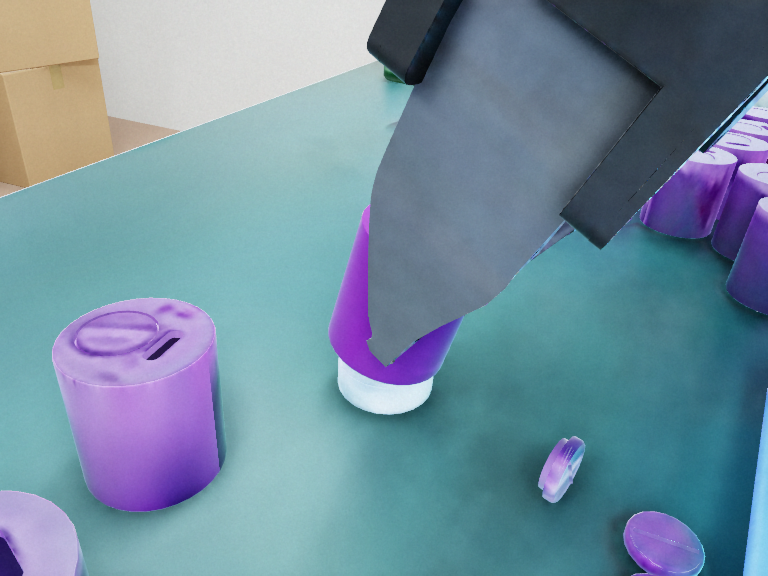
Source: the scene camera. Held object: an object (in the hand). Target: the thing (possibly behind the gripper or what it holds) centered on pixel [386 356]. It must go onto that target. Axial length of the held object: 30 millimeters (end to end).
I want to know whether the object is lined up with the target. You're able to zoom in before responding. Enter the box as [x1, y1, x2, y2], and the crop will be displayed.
[310, 290, 490, 470]
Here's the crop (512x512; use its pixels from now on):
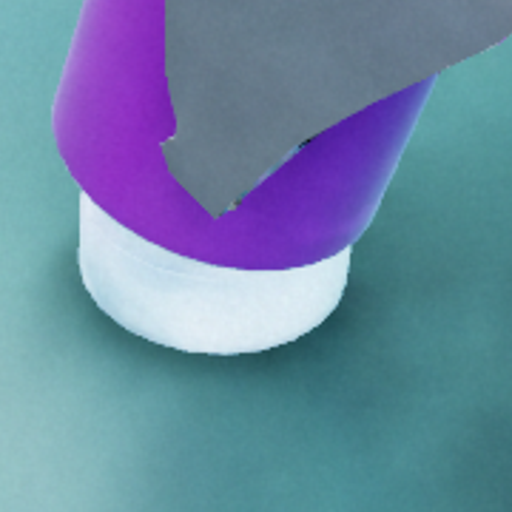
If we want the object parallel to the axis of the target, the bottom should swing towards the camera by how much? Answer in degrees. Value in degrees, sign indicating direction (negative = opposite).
4
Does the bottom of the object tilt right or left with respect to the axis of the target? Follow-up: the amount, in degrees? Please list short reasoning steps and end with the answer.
Bottom at (216, 148)
10 mm back along its center line: (252, 53)
If it were straight, that would be at (224, 43)
The difference has a component of 28.2 px right
At about 12.9 px/mm, that's 28.2 / 12.9 = 2.2 mm
Its upper end leans asin(2.2 / 10) = 13° that way, so its bottom points left
Answer: 13° left
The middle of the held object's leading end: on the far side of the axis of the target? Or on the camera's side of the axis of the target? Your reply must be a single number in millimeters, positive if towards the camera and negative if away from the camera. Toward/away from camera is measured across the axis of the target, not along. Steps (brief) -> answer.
Bottom at (216, 148), target at (218, 189)
Gap along the axis ≈ 6.0 mm
Pushed straight on, it lands at (211, 207)
Its miss has a component of 17.7 px towards the camera
Scale that way ≈ 7.34 px/mm
Offset = 17.7 / 7.34 = 2.4 mm
Answer: 2.4
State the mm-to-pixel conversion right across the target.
12.0
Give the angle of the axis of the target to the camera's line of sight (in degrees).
53
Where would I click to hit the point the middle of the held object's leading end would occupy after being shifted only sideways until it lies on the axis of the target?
(223, 131)
